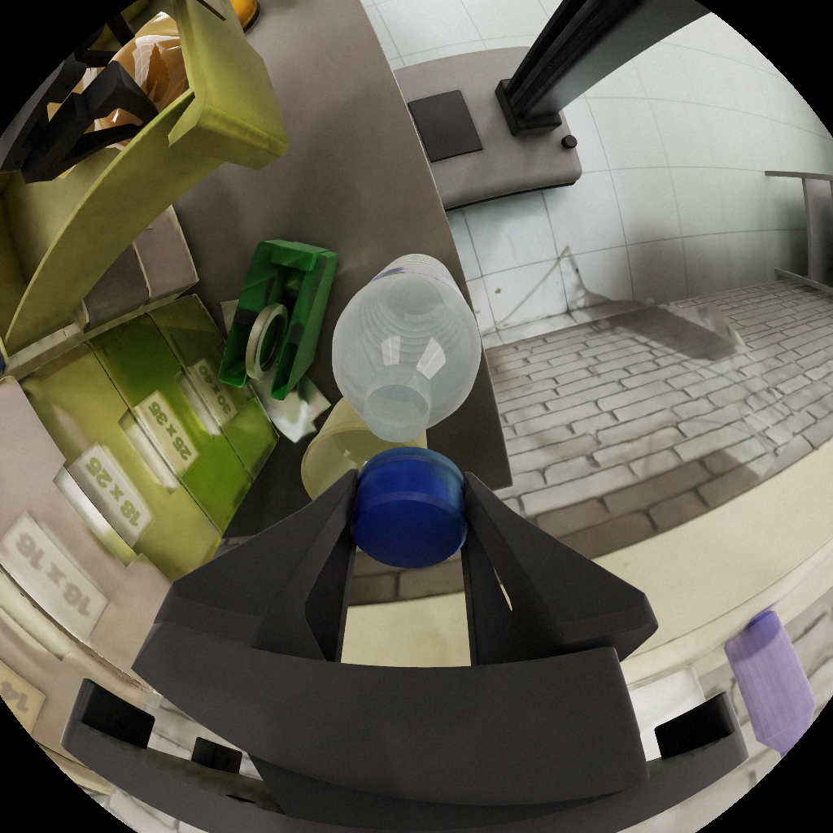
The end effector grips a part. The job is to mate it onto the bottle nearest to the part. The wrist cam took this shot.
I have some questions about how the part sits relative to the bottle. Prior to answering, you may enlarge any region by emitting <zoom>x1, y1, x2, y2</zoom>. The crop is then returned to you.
<zoom>270, 290, 520, 540</zoom>
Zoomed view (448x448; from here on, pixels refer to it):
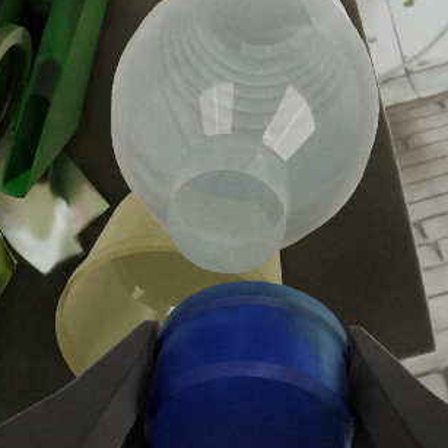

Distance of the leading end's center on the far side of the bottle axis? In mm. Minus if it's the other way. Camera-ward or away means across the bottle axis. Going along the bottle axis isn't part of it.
8.8

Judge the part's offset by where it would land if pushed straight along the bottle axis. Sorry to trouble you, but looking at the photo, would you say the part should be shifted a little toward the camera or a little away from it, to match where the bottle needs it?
toward

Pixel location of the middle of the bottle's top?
(226, 224)

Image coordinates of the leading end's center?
(252, 360)

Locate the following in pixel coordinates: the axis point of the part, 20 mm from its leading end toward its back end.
(247, 444)

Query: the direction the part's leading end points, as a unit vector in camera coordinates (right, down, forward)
[0.02, -0.50, 0.87]

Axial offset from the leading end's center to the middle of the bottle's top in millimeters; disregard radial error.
32.5 mm

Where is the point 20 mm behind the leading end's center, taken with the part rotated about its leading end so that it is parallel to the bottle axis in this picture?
(247, 444)

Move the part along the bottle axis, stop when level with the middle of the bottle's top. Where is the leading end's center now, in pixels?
(258, 261)

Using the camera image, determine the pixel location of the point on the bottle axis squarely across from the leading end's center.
(212, 318)
